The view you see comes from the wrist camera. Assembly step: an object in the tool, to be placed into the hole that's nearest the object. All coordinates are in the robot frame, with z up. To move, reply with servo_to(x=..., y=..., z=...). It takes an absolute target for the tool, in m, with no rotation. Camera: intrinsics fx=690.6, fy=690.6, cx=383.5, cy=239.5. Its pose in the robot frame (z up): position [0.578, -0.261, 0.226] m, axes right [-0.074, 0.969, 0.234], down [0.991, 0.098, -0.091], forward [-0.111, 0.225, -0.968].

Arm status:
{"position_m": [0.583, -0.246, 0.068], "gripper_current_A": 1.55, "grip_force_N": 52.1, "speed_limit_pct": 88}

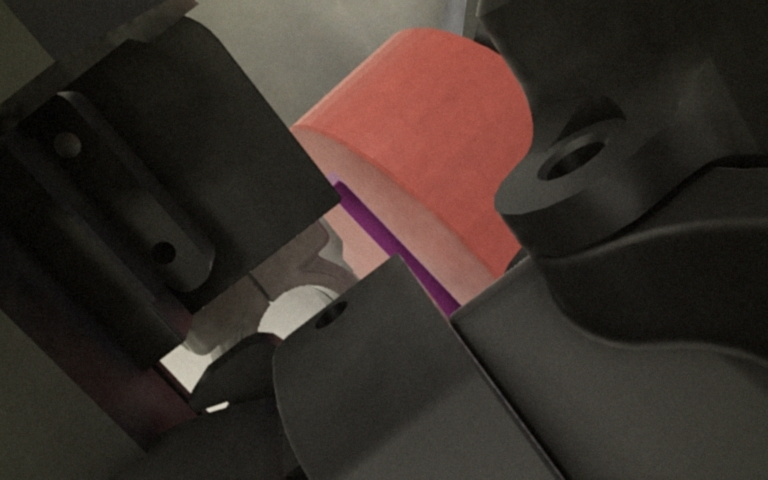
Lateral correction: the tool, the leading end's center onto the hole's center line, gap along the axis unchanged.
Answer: servo_to(x=0.587, y=-0.241, z=0.064)
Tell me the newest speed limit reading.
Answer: 88%
